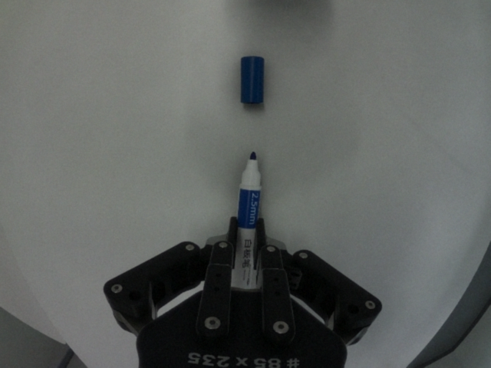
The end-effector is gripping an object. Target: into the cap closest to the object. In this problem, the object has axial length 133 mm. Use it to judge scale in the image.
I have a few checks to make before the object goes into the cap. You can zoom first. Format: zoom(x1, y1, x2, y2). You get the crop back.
zoom(190, 70, 320, 200)
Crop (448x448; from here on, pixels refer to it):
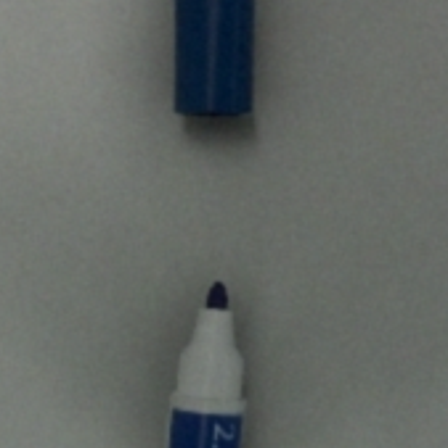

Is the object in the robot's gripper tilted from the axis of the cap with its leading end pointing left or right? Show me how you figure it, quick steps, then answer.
Leading end at (219, 281)
30 mm back along its center line: (205, 424)
If it were straight, that would be at (215, 417)
The difference has a component of 9.8 px left
At about 4.69 px/mm, that's 9.8 / 4.69 = 2.1 mm
Its tail end leans asin(2.1 / 30) = 4° that way, so its leading end points right
Answer: Right

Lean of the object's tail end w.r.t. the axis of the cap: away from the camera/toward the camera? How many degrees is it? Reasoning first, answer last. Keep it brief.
If it were straight, the object would be seen about 100° from end-on
It's seen about 86° from end-on
Its tail end leans 100 - 86 = 14° toward the camera, so its leading end points away from the camera
Answer: Toward, 14°

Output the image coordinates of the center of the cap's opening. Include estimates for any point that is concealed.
(213, 114)

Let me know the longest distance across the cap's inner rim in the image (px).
68 px

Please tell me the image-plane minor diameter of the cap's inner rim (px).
3 px

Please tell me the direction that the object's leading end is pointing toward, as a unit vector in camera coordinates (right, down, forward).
[0.09, -0.99, -0.07]

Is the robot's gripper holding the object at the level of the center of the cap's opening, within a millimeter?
No

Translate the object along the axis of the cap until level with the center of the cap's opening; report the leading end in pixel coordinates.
(222, 114)

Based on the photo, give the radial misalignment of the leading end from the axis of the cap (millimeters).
1.9 mm
